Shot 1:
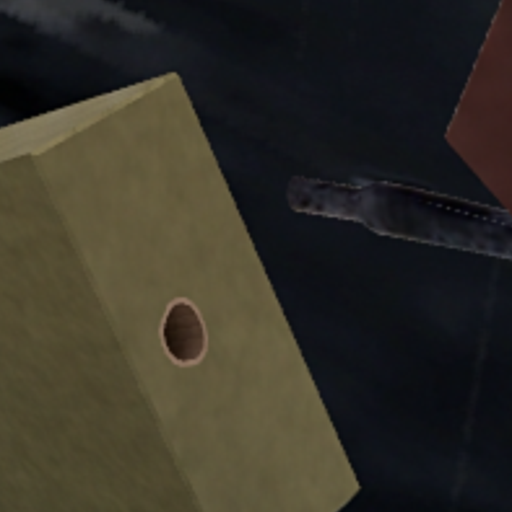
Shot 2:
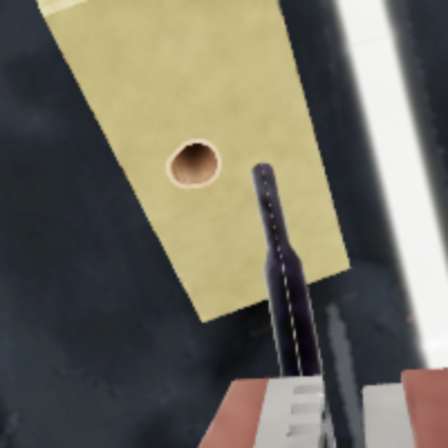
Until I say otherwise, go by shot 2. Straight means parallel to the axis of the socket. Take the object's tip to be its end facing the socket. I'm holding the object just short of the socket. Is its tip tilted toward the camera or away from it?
Toward the camera.
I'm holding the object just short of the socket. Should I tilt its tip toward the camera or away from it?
Away from the camera.
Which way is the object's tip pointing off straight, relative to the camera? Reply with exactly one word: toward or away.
toward
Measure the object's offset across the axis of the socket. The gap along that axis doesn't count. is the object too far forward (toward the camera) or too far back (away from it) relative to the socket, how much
too far forward, 9.0 mm
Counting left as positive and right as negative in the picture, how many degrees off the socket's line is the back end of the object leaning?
6°
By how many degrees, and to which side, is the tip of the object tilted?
6° to the right
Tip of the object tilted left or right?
Right
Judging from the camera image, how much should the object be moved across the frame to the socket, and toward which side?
6.0 mm toward the left
